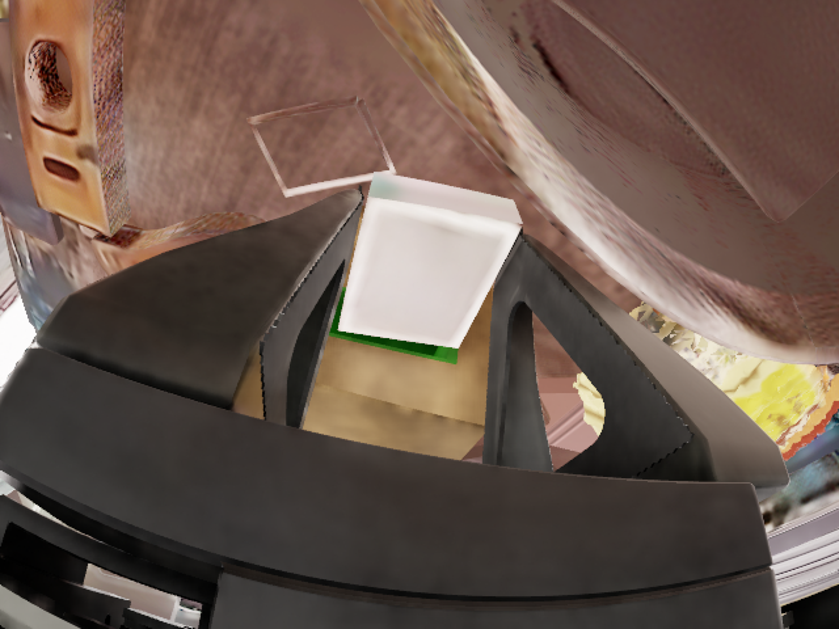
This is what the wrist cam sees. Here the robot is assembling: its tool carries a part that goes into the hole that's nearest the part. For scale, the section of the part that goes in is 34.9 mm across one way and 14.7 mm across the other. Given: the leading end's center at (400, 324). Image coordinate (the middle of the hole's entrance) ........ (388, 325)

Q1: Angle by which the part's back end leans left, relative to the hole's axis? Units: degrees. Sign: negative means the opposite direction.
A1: 0
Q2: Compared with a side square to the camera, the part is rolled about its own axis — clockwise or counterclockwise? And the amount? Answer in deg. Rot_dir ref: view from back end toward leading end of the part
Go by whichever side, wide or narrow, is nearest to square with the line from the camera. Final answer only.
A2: Counterclockwise, 12°
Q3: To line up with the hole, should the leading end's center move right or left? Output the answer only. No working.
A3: Left
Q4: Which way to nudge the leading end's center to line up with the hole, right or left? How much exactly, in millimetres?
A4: Left, 3.3 mm
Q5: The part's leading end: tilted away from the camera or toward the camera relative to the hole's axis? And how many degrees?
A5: Toward, 4°
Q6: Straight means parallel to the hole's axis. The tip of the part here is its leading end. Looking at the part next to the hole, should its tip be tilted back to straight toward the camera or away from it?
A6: Its tip should be tilted back away from the camera.
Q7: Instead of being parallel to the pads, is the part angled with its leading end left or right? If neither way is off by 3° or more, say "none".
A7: none
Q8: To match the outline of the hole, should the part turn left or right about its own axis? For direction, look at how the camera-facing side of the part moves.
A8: Left
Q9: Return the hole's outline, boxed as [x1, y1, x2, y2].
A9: [319, 289, 451, 356]
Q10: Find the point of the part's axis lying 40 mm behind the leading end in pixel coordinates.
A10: (442, 208)
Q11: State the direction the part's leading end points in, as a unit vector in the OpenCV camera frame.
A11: [-0.27, 0.68, 0.68]
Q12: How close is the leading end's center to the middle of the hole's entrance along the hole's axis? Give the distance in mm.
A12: 2.0 mm
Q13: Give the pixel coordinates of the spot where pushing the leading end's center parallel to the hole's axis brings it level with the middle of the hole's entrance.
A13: (398, 328)
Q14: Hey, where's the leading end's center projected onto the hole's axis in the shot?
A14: (389, 320)
